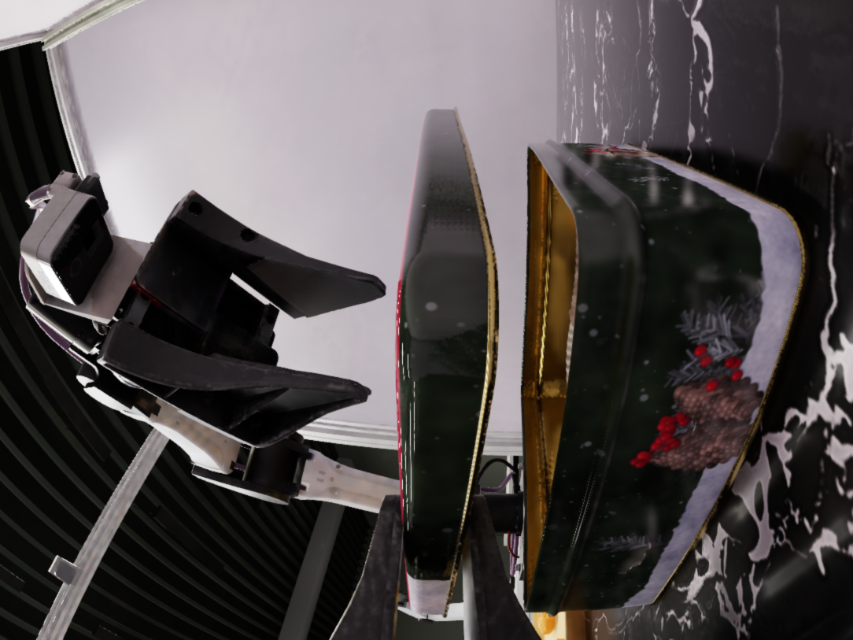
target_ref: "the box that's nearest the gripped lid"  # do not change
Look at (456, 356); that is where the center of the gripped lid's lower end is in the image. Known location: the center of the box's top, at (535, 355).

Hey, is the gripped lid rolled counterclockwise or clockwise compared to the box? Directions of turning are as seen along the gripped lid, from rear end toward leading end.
Clockwise
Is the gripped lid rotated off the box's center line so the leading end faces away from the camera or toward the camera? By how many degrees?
Away, 9.0°
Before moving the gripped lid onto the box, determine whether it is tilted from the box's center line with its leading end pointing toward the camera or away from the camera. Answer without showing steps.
Away
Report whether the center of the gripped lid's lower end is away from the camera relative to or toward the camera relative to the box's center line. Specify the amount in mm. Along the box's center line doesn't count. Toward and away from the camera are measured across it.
Unclear from this view: probably between 29.0 mm toward and 6.0 mm toward. A closer look or another angle would help.
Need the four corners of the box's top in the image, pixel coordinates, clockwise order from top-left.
(527, 138), (585, 217), (522, 622), (520, 390)
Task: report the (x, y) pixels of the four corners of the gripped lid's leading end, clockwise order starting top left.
(459, 100), (512, 304), (448, 626), (446, 365)
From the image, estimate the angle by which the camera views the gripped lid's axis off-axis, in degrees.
86.7°
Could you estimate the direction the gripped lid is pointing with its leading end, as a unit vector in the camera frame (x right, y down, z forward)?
[1.00, 0.03, 0.01]
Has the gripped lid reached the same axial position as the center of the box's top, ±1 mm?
No
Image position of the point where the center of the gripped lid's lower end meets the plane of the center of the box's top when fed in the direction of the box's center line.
(538, 357)
